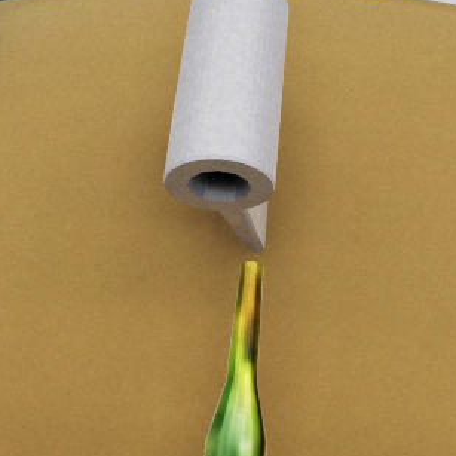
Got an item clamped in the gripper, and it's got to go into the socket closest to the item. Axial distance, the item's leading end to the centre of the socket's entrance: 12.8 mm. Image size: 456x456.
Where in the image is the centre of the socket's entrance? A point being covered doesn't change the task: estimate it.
(218, 186)
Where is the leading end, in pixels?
(252, 266)
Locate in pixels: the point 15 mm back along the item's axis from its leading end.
(242, 368)
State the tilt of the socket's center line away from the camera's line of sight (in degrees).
60
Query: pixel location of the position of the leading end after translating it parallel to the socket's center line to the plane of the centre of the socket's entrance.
(258, 188)
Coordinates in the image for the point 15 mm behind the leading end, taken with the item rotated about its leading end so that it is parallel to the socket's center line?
(244, 368)
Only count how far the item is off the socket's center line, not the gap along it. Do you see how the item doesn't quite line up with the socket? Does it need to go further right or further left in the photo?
It needs to go further left.
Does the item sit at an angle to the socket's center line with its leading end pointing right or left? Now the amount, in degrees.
1 deg right
